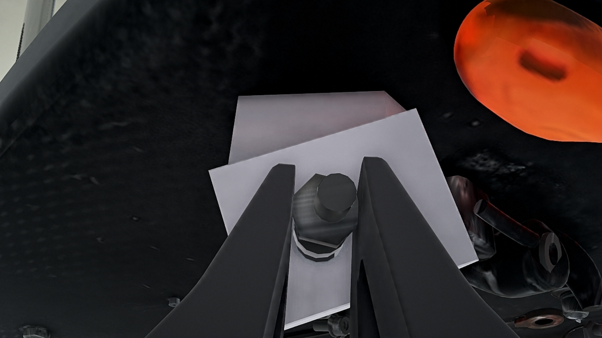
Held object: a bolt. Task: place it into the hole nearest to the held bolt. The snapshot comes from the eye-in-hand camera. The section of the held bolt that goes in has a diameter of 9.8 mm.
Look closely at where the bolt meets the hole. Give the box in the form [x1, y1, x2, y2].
[220, 180, 370, 330]
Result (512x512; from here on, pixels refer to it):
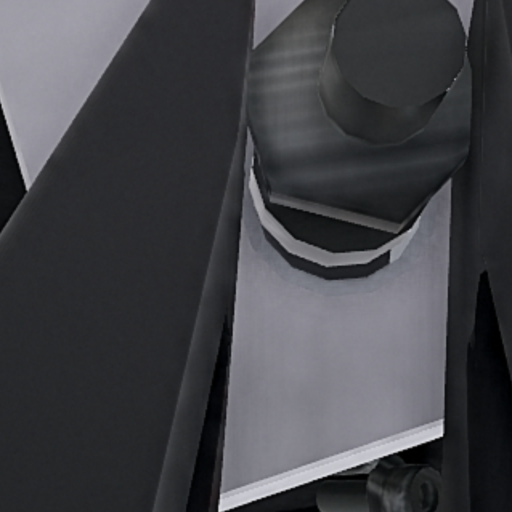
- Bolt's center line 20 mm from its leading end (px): (368, 106)
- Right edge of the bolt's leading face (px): (424, 181)
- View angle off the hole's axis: 11°
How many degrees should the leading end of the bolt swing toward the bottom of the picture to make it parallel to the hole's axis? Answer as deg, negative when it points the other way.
1
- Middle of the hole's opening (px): (338, 196)
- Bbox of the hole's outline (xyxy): [254, 116, 422, 279]
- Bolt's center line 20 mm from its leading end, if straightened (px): (367, 100)
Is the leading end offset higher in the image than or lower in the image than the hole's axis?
Lower
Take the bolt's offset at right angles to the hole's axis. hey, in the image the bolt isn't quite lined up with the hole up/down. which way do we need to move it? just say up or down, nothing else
up
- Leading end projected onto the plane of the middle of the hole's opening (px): (322, 218)
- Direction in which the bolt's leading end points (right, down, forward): [-0.04, 0.28, 0.96]
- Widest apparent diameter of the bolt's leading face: 176 px
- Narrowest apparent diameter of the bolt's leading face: 169 px
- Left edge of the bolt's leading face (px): (248, 180)
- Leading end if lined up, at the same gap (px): (354, 157)
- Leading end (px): (336, 181)
